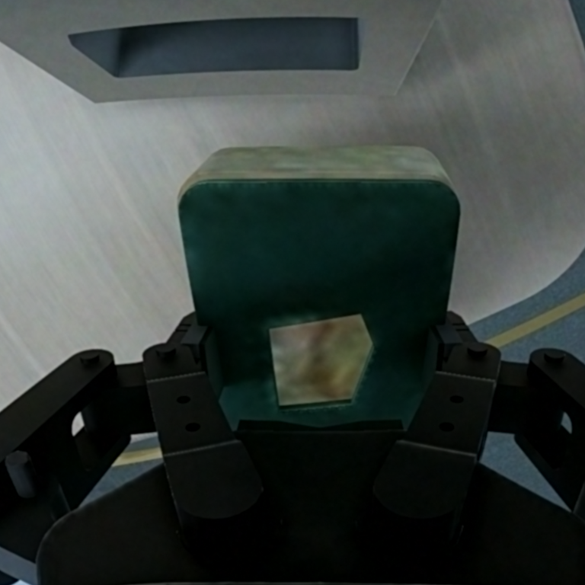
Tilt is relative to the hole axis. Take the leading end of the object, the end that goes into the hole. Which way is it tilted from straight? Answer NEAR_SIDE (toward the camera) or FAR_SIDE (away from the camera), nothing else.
NEAR_SIDE
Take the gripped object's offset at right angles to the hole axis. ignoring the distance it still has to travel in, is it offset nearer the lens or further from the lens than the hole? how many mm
further from the lens, 1.1 mm
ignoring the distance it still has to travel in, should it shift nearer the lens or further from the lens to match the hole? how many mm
nearer the lens, 1.1 mm
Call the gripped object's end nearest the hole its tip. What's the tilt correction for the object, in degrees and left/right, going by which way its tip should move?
4° right
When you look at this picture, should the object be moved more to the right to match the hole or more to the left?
left
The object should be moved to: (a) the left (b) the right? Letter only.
a
